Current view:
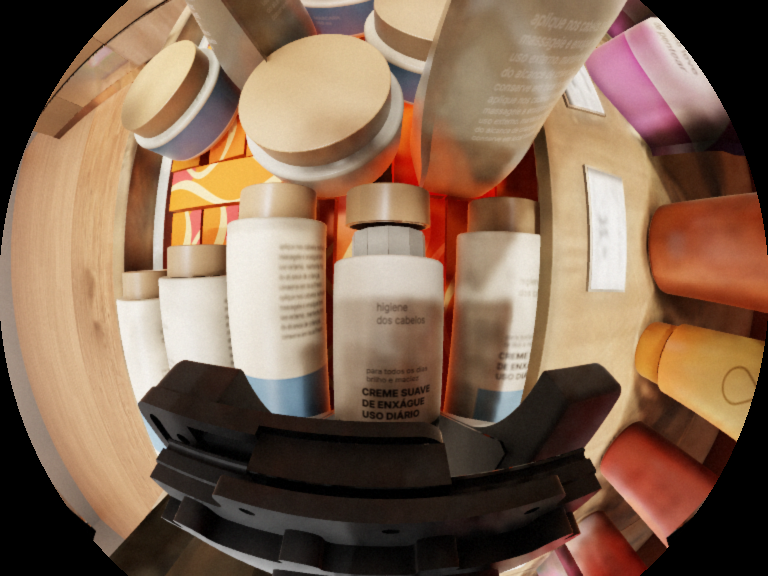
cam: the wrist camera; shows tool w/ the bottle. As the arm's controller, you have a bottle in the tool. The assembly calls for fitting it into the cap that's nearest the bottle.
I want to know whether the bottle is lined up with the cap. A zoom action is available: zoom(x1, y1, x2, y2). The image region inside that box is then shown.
zoom(210, 130, 560, 480)
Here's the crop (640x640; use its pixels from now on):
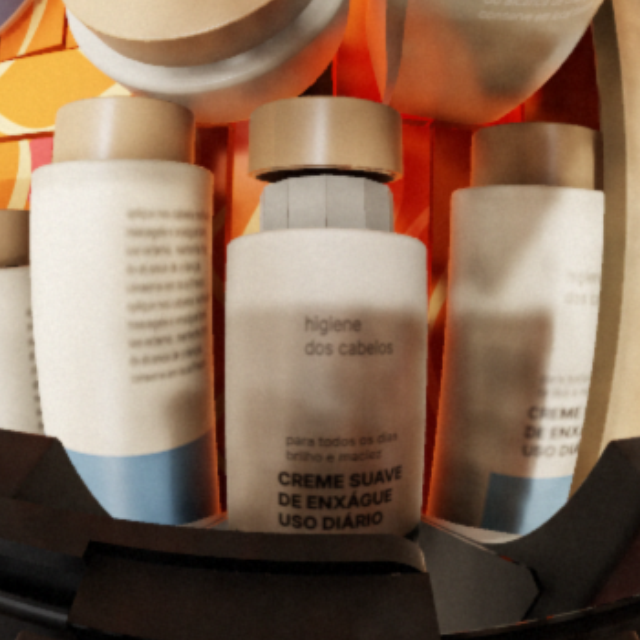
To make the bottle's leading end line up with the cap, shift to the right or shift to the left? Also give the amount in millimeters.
Left, 0.5 mm
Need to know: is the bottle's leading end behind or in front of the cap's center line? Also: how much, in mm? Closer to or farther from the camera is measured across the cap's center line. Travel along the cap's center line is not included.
Can't tell exactly from this view: probably between 5.0 mm in front and 14.0 mm behind. A closer look or another angle would help.
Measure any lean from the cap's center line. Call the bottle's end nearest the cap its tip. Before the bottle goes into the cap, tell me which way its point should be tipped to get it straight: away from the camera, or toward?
Toward
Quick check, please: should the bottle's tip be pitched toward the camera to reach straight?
Yes
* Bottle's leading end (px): (326, 194)
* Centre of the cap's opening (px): (325, 178)
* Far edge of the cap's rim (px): (325, 185)
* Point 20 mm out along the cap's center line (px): (324, 246)
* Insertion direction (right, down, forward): [0.01, -0.99, -0.10]
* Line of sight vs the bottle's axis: 75 degrees
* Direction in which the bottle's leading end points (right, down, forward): [0.01, -1.00, 0.07]
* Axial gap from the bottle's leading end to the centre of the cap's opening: 4.5 mm
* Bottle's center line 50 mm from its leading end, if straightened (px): (324, 358)
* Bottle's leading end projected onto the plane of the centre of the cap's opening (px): (326, 179)
